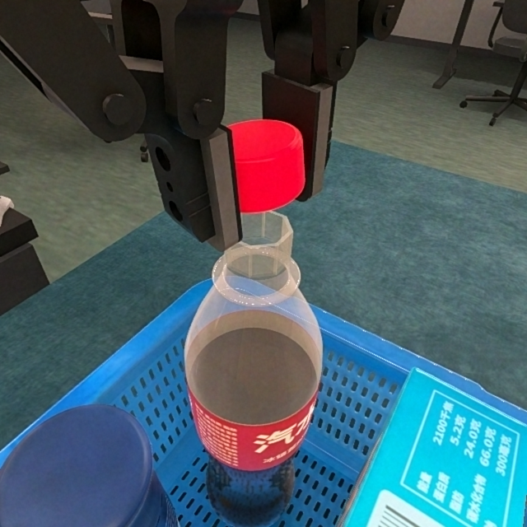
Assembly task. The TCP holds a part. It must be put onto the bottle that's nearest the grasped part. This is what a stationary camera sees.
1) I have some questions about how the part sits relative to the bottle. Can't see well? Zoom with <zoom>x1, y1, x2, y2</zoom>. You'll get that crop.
<zoom>180, 80, 380, 280</zoom>
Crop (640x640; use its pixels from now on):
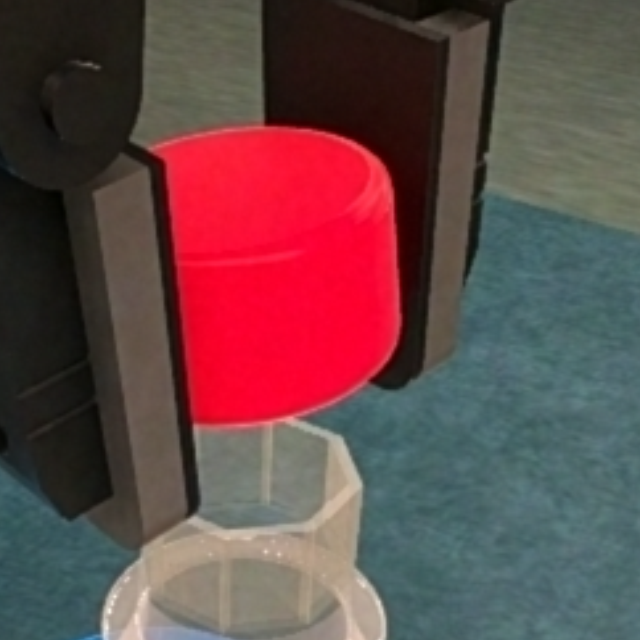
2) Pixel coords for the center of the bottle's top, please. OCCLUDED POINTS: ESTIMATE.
(248, 469)
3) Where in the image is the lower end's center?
(249, 348)
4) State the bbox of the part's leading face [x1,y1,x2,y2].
[102, 277, 400, 433]
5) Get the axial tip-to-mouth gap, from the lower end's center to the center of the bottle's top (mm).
14 mm
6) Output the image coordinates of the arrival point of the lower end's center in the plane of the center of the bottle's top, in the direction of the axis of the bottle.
(246, 469)
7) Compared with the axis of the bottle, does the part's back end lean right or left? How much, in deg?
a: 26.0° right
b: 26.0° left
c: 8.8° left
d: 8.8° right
c
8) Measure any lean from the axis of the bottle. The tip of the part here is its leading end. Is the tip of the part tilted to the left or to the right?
The tip is tilted to the right.
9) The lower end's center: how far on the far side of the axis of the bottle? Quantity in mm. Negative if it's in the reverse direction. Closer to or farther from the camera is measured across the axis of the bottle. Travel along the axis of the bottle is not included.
0
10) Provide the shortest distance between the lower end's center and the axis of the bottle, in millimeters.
0 mm
